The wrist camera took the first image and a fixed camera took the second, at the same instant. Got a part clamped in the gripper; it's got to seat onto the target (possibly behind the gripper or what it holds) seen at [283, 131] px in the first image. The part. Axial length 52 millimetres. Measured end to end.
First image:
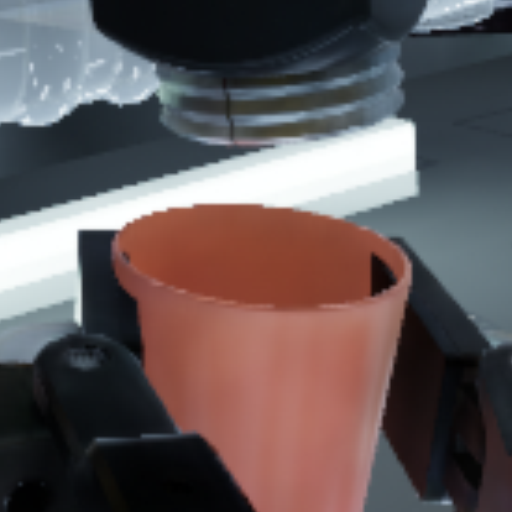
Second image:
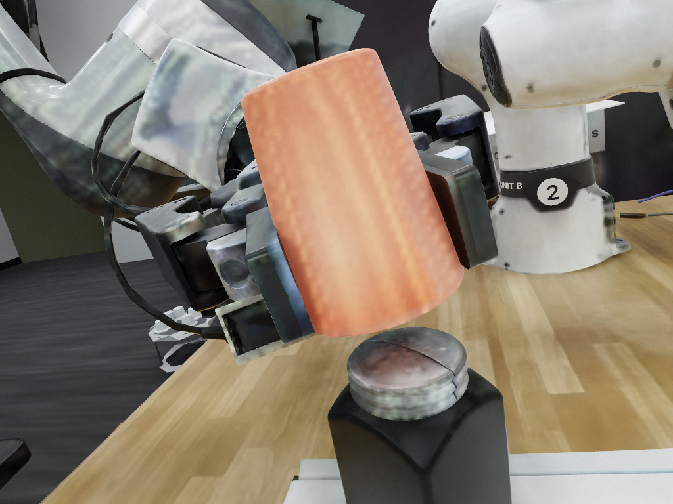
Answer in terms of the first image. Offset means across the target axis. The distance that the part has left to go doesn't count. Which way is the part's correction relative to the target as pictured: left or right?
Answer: Right
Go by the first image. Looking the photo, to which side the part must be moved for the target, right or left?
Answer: Right
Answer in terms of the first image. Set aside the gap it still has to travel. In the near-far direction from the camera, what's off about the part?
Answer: It's too far from the camera.
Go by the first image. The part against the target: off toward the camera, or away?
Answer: away
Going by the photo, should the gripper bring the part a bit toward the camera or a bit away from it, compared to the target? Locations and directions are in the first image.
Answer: A bit toward the camera, 3.2 mm.
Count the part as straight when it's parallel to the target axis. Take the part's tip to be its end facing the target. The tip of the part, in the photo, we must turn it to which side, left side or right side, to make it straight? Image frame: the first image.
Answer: left
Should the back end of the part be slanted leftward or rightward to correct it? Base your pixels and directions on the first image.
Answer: It should be slanted rightward.
